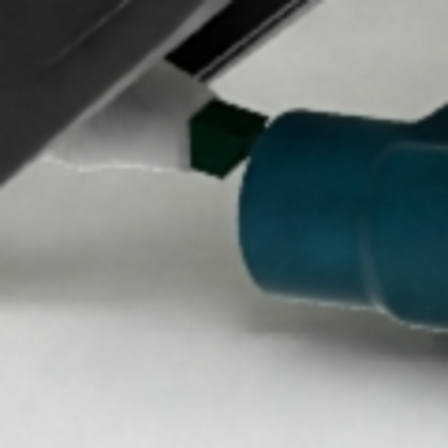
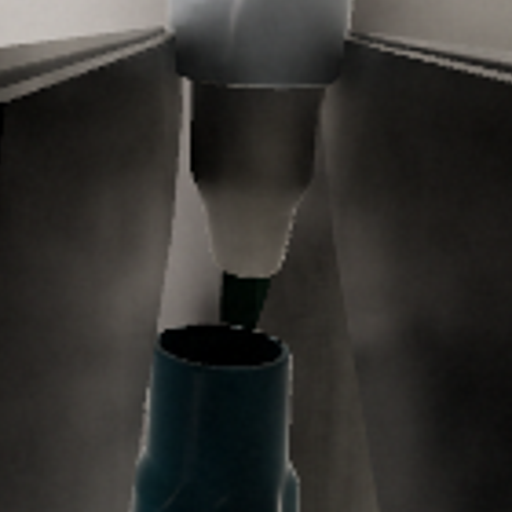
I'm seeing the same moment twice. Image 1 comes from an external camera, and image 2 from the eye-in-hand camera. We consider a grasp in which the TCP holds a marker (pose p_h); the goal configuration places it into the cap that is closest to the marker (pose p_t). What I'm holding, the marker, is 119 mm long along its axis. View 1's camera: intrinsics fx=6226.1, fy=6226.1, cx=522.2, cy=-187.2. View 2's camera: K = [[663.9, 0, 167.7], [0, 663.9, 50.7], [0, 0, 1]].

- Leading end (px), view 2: [242, 319]
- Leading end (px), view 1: [258, 145]
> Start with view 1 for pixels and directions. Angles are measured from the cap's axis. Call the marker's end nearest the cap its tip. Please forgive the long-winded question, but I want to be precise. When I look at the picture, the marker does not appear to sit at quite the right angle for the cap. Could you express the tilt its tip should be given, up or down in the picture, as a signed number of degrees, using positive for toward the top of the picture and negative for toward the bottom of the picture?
+11°
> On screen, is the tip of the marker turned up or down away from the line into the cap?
down
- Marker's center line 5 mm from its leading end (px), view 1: [202, 125]
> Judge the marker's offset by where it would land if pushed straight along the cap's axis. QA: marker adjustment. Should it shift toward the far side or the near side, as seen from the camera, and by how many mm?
Near side, 1.0 mm
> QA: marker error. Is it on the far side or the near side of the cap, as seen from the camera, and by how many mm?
Far side, 1.0 mm
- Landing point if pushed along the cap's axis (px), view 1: [299, 149]
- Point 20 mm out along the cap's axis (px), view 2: [227, 142]
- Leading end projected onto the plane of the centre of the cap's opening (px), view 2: [240, 358]
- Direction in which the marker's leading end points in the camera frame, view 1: [0.85, 0.27, -0.45]
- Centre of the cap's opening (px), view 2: [220, 344]
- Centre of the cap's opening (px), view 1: [286, 203]
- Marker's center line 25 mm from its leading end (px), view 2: [253, 56]
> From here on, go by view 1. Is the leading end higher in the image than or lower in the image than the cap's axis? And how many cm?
Higher, 0.40 cm
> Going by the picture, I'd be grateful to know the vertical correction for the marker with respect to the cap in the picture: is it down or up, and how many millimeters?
Down, 4.0 mm
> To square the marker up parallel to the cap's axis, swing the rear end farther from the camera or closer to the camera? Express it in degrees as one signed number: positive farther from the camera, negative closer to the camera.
+3
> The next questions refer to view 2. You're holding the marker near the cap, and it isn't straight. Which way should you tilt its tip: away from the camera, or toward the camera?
toward
